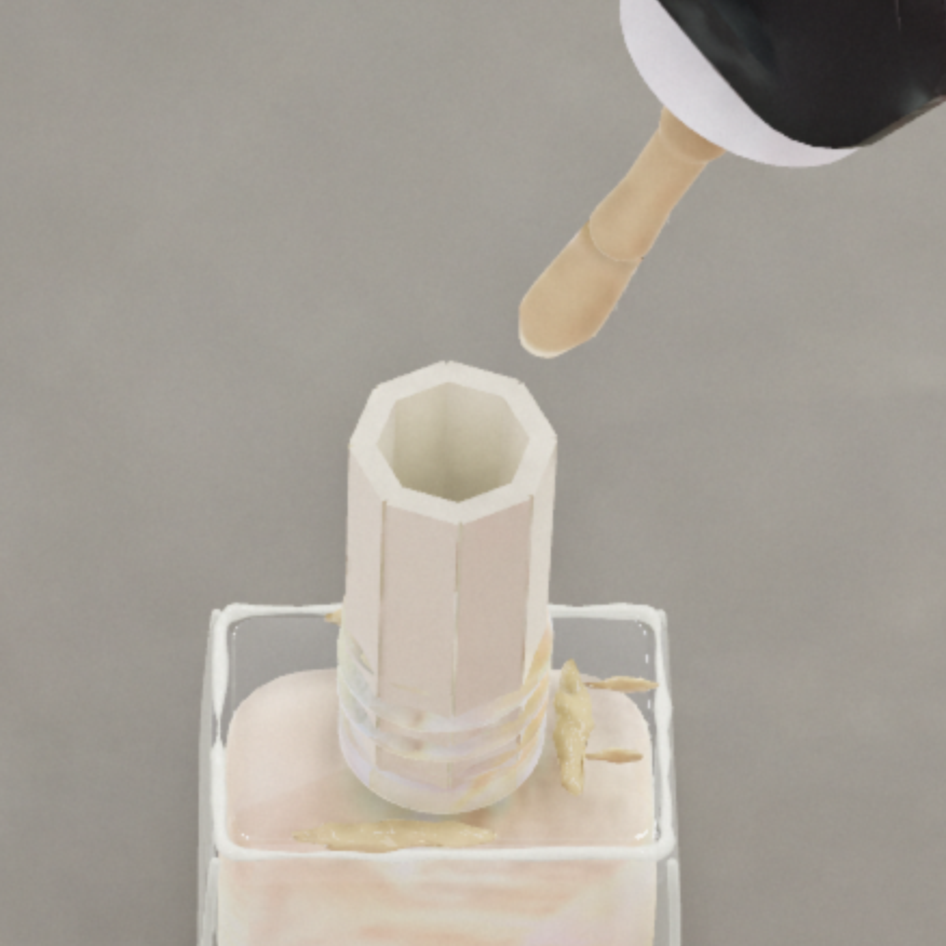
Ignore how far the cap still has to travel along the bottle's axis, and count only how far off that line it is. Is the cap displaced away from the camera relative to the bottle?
Yes
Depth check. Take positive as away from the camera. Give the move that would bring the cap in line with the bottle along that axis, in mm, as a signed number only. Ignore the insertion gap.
-3.8
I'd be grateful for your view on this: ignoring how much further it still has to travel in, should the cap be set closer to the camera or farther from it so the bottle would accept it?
closer
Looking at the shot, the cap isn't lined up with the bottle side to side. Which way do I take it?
Left
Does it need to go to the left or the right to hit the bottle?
left
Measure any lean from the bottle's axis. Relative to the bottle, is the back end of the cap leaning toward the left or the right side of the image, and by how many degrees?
Toward the right side, 22 degrees
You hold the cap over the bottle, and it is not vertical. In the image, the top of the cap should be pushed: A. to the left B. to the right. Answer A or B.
A
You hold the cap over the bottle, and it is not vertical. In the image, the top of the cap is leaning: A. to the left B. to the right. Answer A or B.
B
